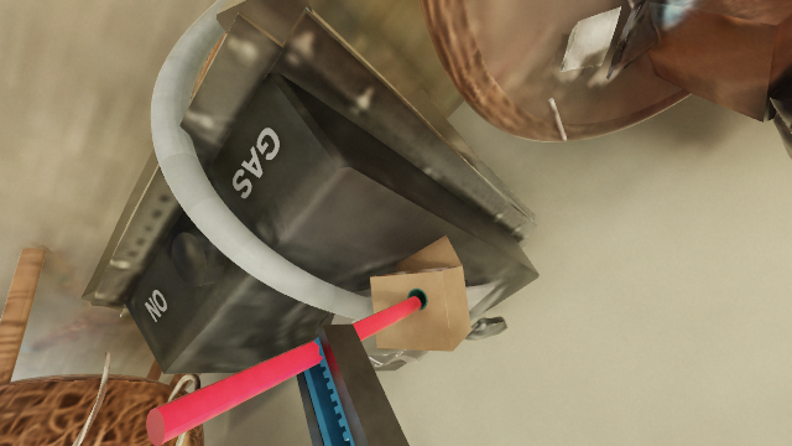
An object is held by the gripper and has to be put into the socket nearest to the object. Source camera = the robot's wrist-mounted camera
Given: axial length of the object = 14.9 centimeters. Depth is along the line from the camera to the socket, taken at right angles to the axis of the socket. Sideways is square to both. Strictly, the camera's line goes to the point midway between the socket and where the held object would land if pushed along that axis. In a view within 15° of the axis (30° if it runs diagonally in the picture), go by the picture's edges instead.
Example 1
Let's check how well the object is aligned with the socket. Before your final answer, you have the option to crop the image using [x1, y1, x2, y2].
[360, 230, 490, 360]
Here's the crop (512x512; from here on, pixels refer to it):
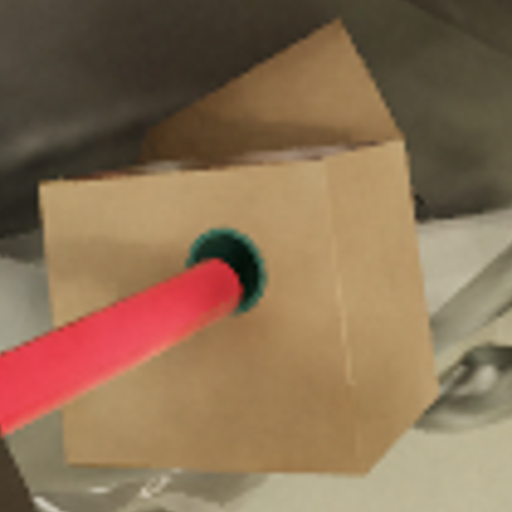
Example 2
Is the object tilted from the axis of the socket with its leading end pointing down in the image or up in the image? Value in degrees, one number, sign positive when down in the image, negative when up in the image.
-1
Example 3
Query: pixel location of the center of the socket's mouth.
(225, 271)
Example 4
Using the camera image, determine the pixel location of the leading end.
(214, 288)
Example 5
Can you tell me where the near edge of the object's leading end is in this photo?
(238, 278)
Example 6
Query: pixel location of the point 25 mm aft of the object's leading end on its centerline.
(149, 319)
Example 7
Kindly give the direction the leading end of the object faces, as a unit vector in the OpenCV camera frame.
[0.45, 0.06, 0.89]
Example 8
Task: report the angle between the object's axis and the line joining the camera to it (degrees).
26
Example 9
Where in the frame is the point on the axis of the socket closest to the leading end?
(219, 273)
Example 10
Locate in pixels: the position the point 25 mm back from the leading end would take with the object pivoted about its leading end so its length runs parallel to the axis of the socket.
(147, 317)
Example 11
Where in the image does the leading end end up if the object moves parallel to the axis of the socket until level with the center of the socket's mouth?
(220, 286)
